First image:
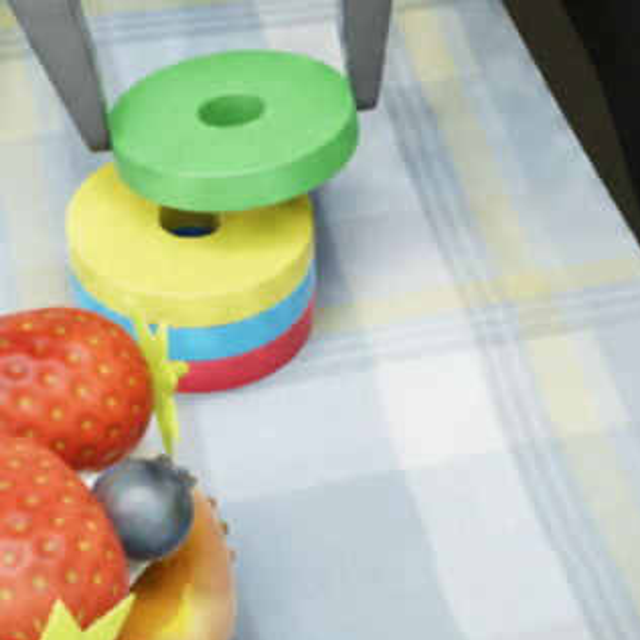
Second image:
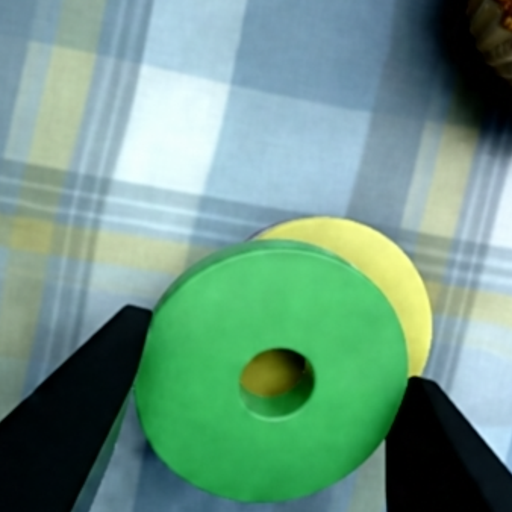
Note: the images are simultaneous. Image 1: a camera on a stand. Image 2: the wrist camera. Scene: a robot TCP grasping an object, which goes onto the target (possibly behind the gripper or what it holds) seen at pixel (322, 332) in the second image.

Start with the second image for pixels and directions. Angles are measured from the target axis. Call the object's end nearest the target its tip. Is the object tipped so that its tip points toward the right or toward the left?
Its tip points toward the left.
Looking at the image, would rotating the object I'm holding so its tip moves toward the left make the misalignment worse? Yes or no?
Yes
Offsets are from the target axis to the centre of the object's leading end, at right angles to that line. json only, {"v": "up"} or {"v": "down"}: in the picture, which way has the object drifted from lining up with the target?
{"v": "down"}
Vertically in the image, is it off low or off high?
Low
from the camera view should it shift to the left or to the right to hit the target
to the right
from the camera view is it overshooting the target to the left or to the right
to the left
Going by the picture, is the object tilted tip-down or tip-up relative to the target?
tip-up
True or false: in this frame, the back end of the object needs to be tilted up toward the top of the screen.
True
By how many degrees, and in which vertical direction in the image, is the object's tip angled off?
9.0° up
